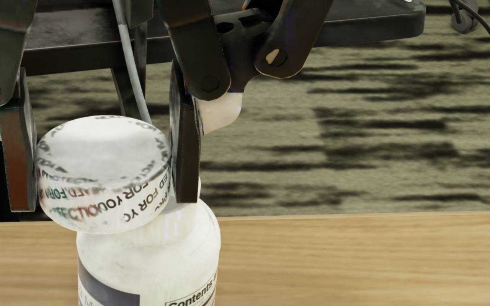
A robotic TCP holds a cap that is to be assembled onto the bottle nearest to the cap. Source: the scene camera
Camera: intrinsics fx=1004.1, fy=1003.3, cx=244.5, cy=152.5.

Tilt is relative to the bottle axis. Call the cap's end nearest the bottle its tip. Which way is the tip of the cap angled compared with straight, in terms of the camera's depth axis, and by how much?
Toward the camera, 4.6°
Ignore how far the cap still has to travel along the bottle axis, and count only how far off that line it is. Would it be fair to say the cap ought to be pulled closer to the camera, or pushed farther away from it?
pushed
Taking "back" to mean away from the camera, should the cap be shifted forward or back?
back
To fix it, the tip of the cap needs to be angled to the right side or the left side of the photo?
It needs to be angled to the left side.
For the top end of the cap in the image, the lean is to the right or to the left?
left
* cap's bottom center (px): [105, 197]
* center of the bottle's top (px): [151, 182]
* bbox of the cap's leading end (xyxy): [40, 161, 169, 237]
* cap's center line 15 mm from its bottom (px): [103, 155]
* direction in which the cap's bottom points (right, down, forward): [-0.05, 0.83, 0.55]
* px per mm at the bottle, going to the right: 3.3
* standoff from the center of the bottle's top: 3.1 mm
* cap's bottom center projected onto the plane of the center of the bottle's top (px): [105, 205]
